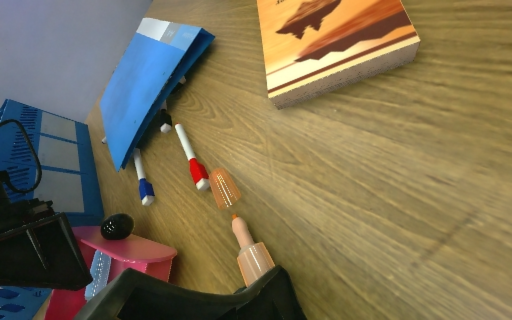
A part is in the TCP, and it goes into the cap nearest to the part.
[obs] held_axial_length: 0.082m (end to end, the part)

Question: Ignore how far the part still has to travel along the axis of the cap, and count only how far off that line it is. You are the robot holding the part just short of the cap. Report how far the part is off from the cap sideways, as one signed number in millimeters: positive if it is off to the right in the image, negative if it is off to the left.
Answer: -1.6 mm
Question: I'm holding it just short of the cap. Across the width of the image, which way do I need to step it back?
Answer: To the right.
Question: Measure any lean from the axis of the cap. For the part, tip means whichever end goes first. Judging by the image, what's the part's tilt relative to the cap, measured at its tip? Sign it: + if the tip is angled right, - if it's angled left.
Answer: 2°
